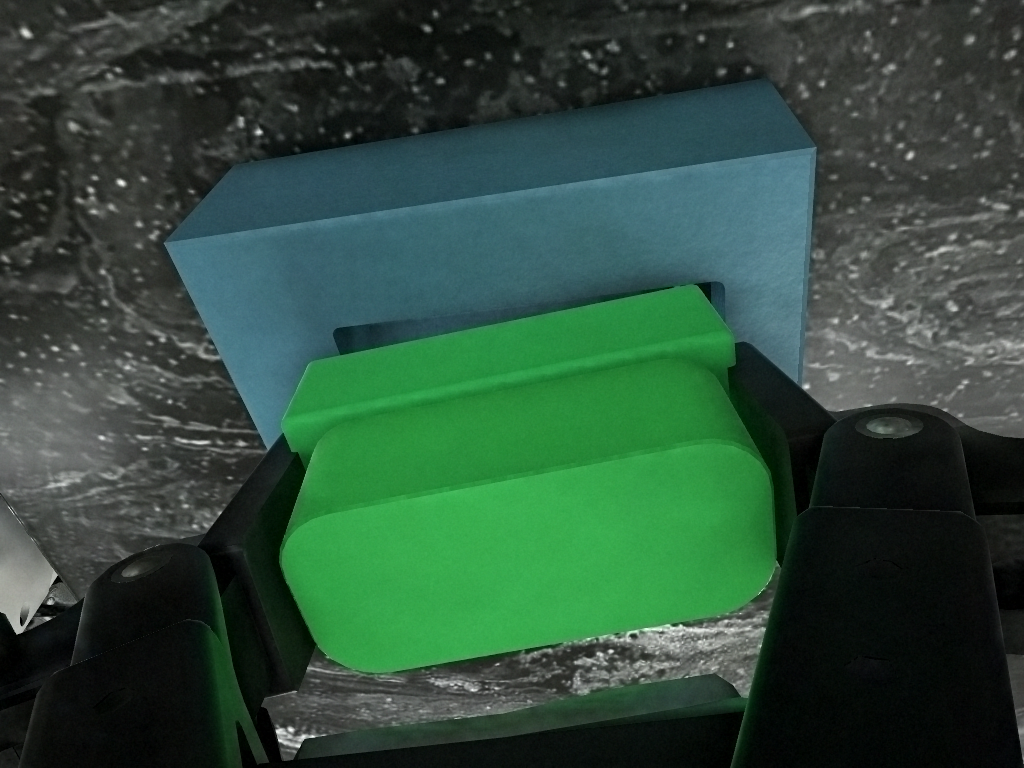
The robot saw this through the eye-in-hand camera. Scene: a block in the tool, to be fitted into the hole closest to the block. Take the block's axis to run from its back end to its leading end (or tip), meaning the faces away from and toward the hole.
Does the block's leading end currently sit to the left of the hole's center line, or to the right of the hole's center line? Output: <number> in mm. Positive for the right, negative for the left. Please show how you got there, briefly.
Leading end at (518, 406), hole at (536, 387)
Gap along the axis ≈ 10.9 mm
Pushed straight in, it lands at (521, 367)
Its miss has a component of 15.9 px to the left
Scale that way ≈ 5.58 px/mm
Offset = 15.9 / 5.58 = 2.8 mm
Final answer: -2.8
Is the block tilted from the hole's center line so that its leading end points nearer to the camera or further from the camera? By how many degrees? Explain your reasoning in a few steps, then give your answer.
If it were straight, the block would be seen about 40° from end-on
It's seen about 31° from end-on
Its back end leans 40 - 31 = 9° nearer to the camera, so its leading end points further from the camera
Final answer: 9 degrees further
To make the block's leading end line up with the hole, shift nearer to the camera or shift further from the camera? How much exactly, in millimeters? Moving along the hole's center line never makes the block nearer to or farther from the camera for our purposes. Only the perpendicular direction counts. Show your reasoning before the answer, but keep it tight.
Leading end at (518, 406), hole at (536, 387)
Gap along the axis ≈ 10.9 mm
Pushed straight in, it lands at (521, 367)
Its miss has a component of 19.1 px nearer to the camera
Scale that way ≈ 4.43 px/mm
Offset = 19.1 / 4.43 = 4.3 mm
Final answer: 4.3 mm further
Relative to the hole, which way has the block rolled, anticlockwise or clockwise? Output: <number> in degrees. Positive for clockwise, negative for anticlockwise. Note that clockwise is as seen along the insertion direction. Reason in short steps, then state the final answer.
Across its leading end, its midline runs from (335, 442) to (707, 369)
Matched to the hole, that would run from (334, 438) to (707, 373)
So it's rolled about 1° anticlockwise
Final answer: -1
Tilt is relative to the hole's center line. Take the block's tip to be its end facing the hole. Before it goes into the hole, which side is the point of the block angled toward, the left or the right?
It's angled toward the left.
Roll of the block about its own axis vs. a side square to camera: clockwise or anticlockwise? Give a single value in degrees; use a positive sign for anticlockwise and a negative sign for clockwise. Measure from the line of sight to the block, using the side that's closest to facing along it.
7
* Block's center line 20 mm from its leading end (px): (524, 477)
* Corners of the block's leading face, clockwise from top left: (304, 361), (699, 281), (714, 447), (362, 513)
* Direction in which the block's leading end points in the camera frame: [-0.03, -0.48, 0.87]
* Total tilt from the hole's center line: 10 degrees
